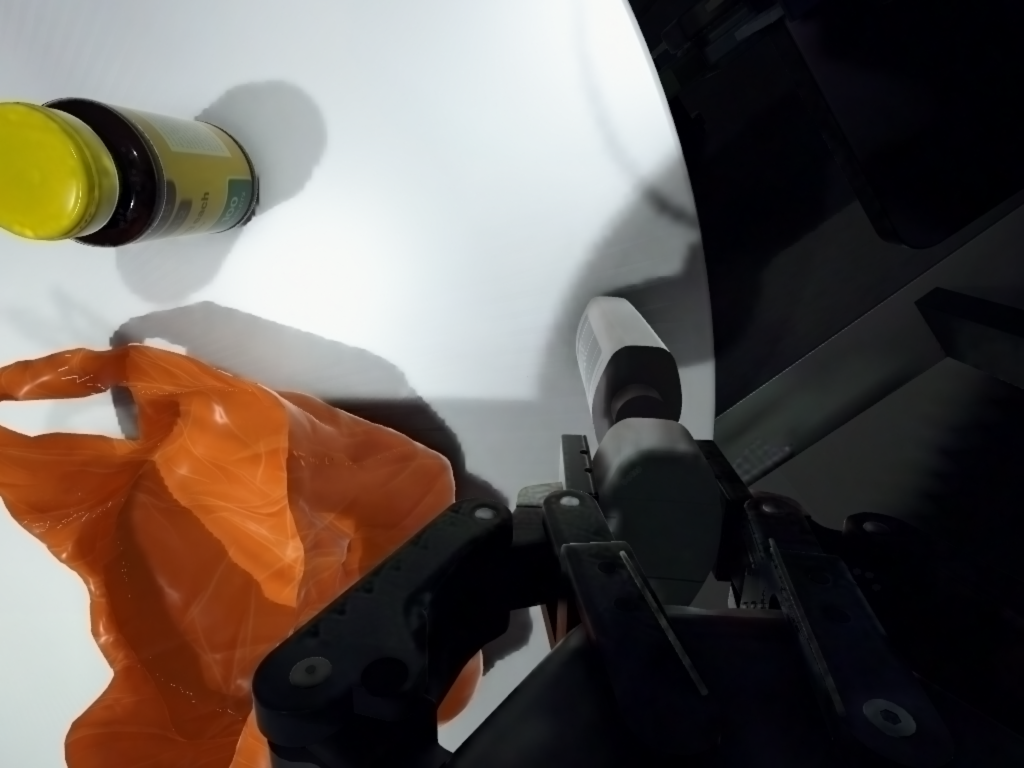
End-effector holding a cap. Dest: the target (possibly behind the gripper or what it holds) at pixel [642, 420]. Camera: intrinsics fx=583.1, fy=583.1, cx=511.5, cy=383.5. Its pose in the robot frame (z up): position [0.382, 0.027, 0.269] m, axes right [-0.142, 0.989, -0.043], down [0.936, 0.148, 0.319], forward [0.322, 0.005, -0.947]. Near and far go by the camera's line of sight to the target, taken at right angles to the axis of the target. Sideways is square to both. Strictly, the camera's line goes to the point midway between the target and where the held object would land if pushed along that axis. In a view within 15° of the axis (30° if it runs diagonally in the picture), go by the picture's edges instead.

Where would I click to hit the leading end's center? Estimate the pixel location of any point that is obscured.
(641, 496)
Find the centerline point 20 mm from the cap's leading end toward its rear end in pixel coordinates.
(655, 538)
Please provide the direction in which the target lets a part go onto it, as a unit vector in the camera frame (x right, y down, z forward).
[0.04, -0.32, 0.95]
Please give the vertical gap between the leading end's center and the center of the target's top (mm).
42.2 mm
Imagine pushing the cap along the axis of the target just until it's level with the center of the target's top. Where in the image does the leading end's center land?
(620, 433)
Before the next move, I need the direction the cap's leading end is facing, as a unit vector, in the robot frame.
[0.01, 0.00, -1.00]
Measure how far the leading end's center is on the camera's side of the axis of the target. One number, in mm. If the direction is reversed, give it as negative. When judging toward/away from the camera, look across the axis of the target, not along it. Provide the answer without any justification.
-1.7
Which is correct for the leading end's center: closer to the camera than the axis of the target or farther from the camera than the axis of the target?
Farther
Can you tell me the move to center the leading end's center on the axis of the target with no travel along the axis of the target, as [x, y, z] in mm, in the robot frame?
[-5.9, 6.3, 0.0]
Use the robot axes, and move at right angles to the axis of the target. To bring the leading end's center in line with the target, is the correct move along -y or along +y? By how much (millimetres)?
+y, 6.3 mm
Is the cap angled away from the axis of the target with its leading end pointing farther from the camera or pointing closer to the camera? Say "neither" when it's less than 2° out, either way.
neither
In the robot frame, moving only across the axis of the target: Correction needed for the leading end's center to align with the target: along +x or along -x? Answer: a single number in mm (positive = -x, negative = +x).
5.9
